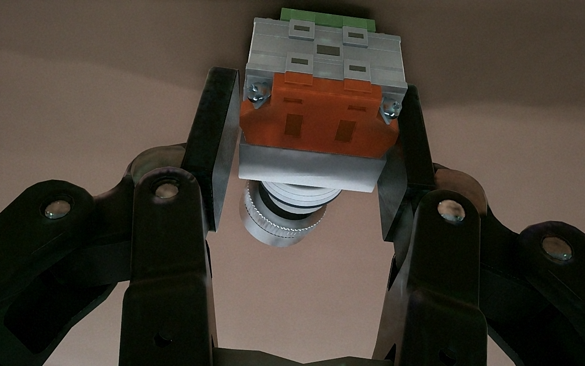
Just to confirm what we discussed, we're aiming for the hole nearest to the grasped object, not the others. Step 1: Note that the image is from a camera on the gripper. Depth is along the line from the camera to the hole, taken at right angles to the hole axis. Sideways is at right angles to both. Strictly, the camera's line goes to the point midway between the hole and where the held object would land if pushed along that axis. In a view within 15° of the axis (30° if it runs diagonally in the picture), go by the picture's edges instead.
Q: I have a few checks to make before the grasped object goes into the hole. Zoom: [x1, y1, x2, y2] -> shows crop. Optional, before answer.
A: [190, 0, 490, 300]
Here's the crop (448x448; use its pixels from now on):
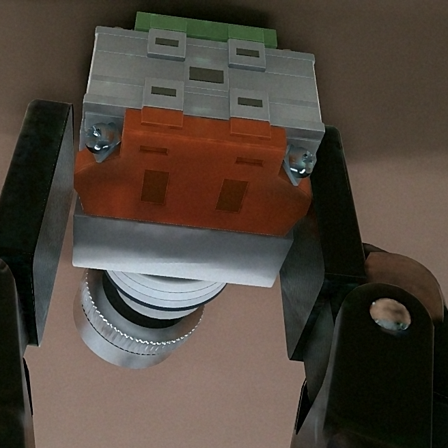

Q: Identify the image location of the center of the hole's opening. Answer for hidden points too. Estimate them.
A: [147, 286]

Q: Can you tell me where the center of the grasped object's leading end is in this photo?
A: [161, 279]

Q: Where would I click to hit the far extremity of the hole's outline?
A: [167, 256]

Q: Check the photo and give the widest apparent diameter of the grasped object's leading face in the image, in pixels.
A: 95

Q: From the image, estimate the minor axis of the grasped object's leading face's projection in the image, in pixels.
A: 78

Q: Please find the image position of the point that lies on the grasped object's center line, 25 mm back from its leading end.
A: [178, 204]

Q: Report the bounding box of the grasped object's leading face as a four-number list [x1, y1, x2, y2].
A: [114, 241, 209, 320]

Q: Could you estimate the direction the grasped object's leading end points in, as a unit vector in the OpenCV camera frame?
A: [-0.11, 0.57, 0.81]

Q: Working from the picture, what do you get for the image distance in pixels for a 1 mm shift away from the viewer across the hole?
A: 3.5

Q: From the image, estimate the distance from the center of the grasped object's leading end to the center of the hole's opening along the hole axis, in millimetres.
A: 4.4

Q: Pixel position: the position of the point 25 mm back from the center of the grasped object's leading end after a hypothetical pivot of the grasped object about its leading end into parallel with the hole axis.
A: [208, 209]

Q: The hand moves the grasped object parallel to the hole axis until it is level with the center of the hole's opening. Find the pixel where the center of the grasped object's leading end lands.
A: [155, 289]

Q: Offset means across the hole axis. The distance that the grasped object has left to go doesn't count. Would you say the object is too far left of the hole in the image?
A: No

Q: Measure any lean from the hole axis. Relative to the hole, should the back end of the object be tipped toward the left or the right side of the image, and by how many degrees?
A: Toward the right side, 12 degrees

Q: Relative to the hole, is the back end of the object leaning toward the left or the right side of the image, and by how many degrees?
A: Toward the left side, 12 degrees
